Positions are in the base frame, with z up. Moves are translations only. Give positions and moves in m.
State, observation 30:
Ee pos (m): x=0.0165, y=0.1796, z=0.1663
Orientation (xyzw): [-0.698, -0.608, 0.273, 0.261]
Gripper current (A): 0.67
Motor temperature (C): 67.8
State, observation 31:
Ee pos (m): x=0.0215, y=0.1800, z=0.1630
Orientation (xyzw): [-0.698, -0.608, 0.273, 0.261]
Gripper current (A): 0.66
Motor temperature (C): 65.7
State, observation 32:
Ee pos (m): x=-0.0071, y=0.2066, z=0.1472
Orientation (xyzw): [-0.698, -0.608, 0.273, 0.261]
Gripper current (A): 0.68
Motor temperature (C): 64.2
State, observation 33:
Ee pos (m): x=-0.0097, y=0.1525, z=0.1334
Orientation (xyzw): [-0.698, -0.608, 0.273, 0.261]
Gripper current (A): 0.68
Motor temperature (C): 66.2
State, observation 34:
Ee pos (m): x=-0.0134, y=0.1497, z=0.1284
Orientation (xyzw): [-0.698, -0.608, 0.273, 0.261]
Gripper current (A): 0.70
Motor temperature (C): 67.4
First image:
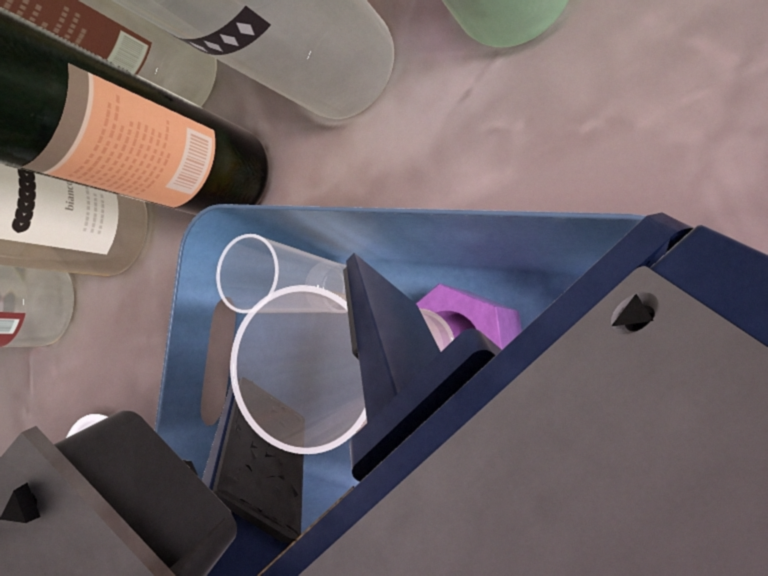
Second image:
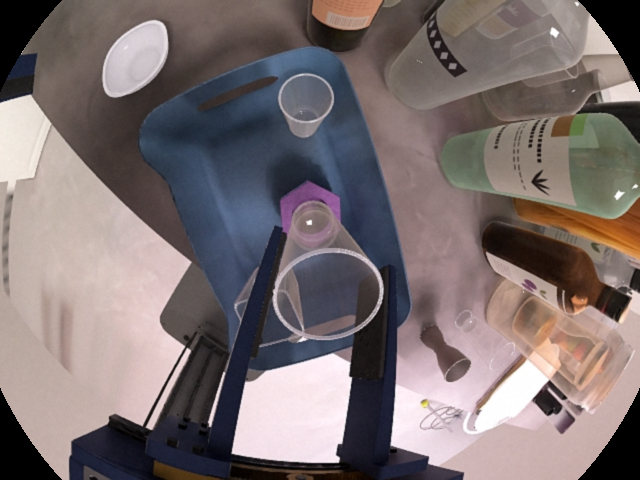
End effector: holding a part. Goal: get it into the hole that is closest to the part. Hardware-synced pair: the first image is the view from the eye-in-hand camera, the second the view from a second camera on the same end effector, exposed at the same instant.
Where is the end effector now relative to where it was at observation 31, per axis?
x=-0.0349, y=-0.0303, z=-0.0346
